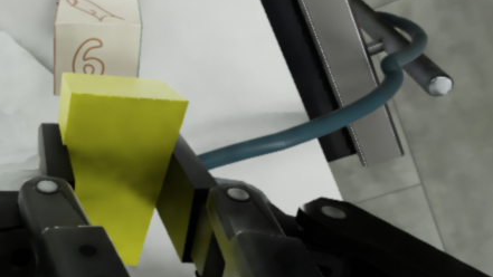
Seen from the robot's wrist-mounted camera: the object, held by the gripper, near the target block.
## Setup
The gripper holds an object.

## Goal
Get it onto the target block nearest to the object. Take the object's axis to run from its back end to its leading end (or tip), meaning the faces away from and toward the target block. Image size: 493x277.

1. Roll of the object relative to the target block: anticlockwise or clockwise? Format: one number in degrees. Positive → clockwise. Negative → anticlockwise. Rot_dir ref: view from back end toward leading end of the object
5.2

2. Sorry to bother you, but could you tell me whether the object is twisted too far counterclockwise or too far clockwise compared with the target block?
Clockwise

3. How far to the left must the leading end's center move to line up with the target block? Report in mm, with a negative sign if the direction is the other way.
2.2

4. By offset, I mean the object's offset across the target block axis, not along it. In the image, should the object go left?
Yes

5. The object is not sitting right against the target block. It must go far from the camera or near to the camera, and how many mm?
Near to the camera, by 17.2 mm.

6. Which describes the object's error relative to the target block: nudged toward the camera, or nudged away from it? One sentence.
It's nudged away from the camera.

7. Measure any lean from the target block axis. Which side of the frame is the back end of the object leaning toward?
Right

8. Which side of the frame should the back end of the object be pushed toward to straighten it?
Left

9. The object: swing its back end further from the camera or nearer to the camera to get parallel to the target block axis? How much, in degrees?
further, 16.5 deg
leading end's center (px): (101,172)
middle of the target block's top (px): (96,62)
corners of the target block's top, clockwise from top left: (52,22), (143,24), (137,100), (52,96)
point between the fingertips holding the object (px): (103,156)
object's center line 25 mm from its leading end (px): (114,206)
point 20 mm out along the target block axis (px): (95,89)
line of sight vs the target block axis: 26.5 deg
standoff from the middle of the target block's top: 41.3 mm
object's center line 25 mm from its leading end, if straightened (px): (100,229)
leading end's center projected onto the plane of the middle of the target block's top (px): (101,103)
